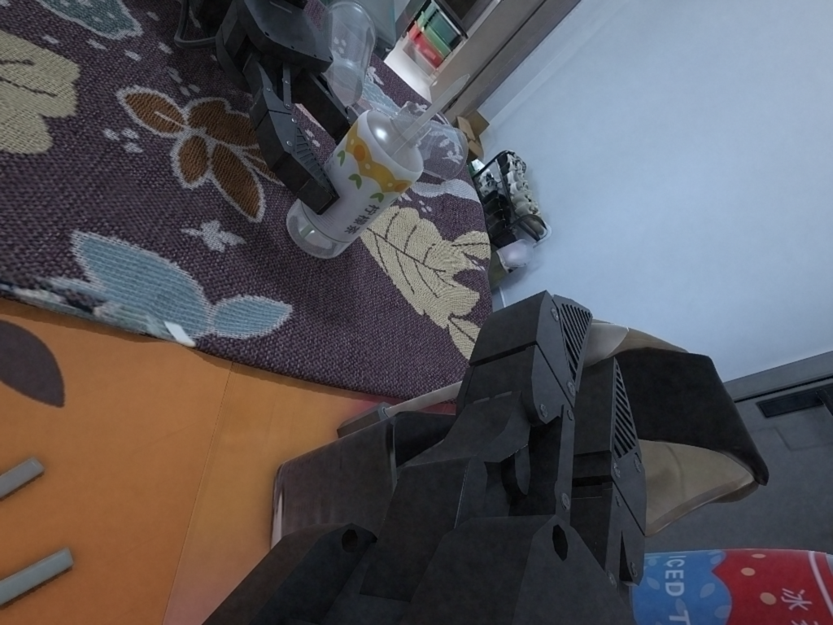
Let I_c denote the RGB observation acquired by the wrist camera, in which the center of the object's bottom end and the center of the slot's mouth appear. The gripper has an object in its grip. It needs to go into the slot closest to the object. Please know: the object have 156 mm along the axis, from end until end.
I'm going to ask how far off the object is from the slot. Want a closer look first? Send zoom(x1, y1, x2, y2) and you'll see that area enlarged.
zoom(350, 370, 450, 470)
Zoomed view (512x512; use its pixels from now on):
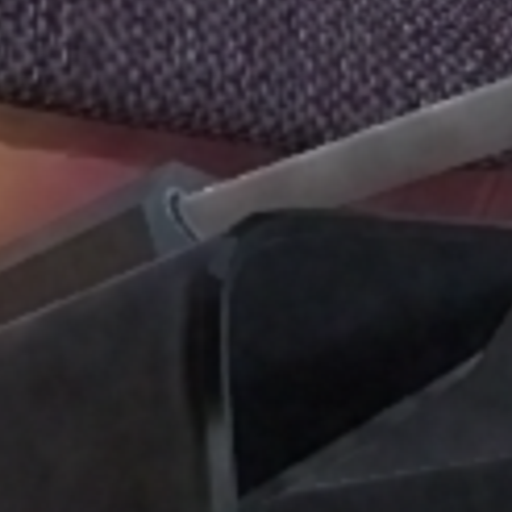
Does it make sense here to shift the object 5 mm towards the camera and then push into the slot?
Not yet. That move goes the wrong way. Tilt the object's back end 4° up in the image and 4° towards the camera, pivoting on its leading end. Move the object 5 mm away from the camera. Then guide it straight in.
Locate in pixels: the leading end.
[195, 224]
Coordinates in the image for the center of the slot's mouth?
[194, 224]
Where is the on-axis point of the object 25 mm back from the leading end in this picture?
[330, 176]
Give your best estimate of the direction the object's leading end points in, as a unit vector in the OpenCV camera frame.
[-0.73, 0.40, 0.55]
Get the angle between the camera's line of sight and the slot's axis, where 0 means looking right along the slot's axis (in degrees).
42
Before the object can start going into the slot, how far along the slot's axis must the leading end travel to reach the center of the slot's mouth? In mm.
6 mm
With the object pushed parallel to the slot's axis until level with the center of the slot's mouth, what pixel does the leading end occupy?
[168, 237]
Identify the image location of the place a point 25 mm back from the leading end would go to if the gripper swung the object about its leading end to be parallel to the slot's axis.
[316, 168]
